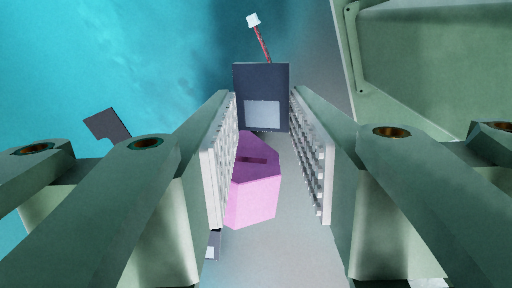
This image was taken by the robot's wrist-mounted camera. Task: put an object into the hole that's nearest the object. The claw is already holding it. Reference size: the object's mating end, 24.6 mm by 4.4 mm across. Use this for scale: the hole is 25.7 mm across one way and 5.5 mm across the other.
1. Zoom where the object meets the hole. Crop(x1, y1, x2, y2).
crop(130, 0, 400, 270)
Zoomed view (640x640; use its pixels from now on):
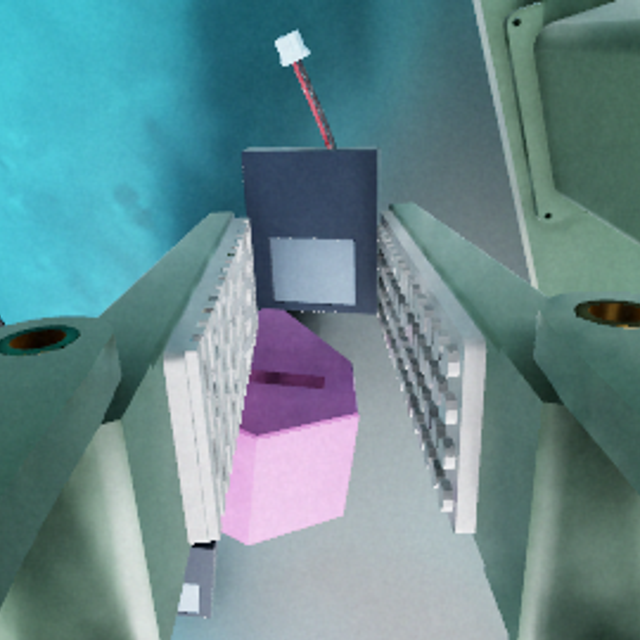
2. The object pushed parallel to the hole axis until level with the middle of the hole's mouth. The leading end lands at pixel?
(307, 386)
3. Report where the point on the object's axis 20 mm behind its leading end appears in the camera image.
(312, 206)
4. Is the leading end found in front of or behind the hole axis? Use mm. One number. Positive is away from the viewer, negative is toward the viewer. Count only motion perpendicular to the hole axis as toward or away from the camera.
-1.9
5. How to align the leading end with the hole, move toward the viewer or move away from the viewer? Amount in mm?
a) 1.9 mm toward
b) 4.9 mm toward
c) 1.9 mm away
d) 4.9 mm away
c
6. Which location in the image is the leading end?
(316, 307)
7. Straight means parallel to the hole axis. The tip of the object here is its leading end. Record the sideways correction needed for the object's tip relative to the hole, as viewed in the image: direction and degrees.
Left, 9°
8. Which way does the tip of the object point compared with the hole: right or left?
Right
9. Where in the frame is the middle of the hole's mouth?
(264, 377)
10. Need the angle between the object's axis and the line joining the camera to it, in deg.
68 degrees
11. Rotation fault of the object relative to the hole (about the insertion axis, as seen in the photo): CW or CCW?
CW
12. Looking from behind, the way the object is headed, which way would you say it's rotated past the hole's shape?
Clockwise.
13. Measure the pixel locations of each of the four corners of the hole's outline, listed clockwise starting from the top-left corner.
(206, 365), (324, 376), (325, 389), (202, 377)
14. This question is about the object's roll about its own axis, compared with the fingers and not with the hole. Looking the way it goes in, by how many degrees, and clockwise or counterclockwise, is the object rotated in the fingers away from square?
It's rotated 15° clockwise away from square.
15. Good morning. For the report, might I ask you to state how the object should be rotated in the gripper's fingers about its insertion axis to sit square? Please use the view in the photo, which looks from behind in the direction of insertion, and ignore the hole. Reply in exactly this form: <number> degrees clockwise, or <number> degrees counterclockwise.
15 degrees counterclockwise
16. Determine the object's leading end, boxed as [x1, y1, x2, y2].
[254, 300, 380, 315]
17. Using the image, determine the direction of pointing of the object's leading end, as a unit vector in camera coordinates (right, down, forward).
[0.05, 0.90, 0.43]
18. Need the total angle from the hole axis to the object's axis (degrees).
9 degrees
